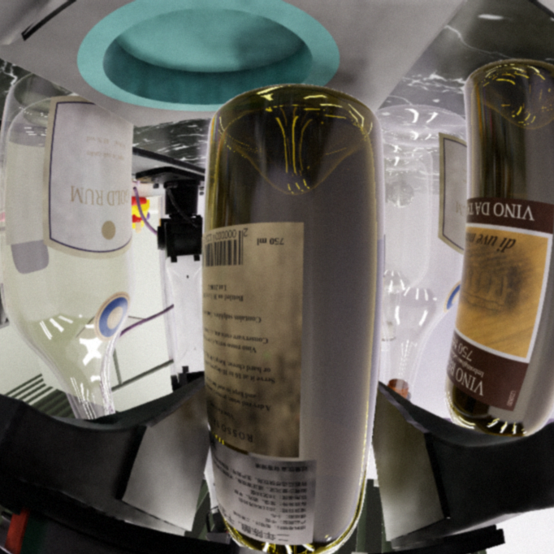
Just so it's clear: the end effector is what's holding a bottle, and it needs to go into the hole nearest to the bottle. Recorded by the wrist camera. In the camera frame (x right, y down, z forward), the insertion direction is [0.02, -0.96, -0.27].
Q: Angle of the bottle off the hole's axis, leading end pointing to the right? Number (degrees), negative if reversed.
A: +1
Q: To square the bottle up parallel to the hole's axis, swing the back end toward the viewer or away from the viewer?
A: away
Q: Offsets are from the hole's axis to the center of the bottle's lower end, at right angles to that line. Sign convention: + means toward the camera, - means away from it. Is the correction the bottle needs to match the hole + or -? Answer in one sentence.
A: The correction is +.
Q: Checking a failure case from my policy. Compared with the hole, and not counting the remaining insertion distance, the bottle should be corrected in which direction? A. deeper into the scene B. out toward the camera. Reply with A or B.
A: B
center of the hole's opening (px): (207, 68)
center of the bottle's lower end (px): (295, 125)
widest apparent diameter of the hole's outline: 210 px
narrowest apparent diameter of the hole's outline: 97 px
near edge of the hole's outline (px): (190, 8)
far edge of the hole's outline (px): (217, 104)
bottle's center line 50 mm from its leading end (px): (293, 231)
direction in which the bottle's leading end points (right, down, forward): [0.02, -0.99, -0.11]
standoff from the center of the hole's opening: 14.5 mm
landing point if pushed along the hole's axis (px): (296, 97)
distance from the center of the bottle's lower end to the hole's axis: 46.7 mm
